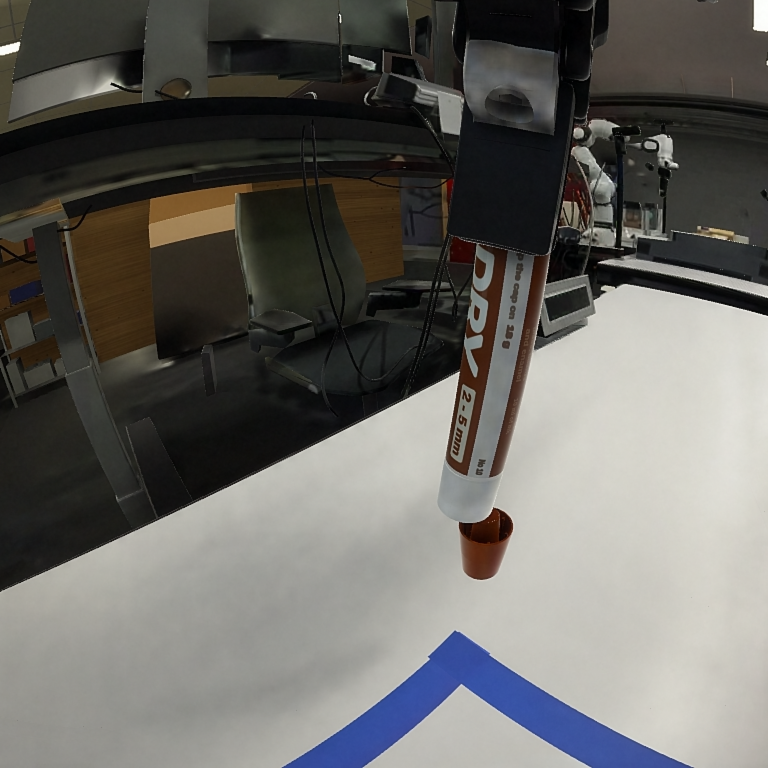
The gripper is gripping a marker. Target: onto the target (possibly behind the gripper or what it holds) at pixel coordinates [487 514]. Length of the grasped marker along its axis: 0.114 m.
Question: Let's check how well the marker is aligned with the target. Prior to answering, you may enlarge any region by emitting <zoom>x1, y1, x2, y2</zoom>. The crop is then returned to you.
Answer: <zoom>380, 390, 570, 580</zoom>
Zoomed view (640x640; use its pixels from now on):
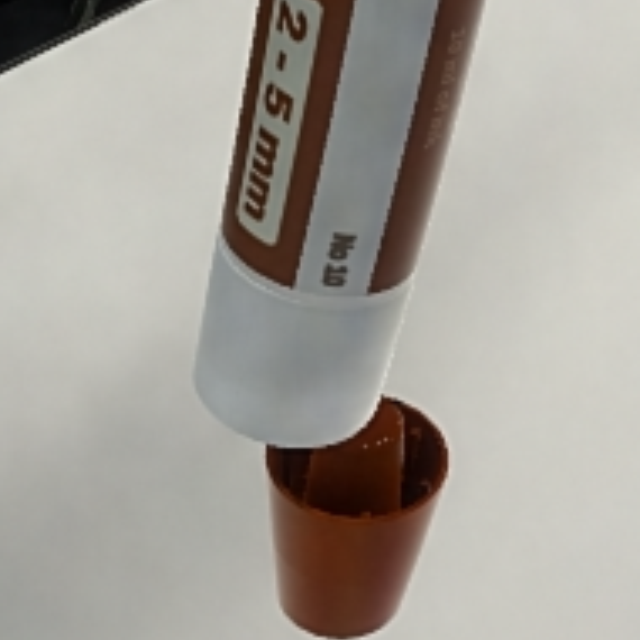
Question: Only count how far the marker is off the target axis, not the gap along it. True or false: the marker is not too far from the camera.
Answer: True
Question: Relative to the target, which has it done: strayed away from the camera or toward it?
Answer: toward
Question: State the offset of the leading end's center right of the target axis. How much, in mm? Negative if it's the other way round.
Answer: -7.7
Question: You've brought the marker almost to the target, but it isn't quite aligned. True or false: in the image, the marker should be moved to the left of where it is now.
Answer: False
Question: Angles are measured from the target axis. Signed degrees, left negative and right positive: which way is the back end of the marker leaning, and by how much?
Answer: +8°
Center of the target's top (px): (361, 417)
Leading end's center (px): (285, 383)
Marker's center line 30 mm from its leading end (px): (349, 106)
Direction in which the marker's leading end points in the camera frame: [-0.07, 0.91, 0.42]
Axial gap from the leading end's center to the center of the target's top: 9.2 mm
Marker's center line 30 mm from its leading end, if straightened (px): (295, 107)
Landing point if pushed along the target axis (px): (280, 451)
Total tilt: 9°
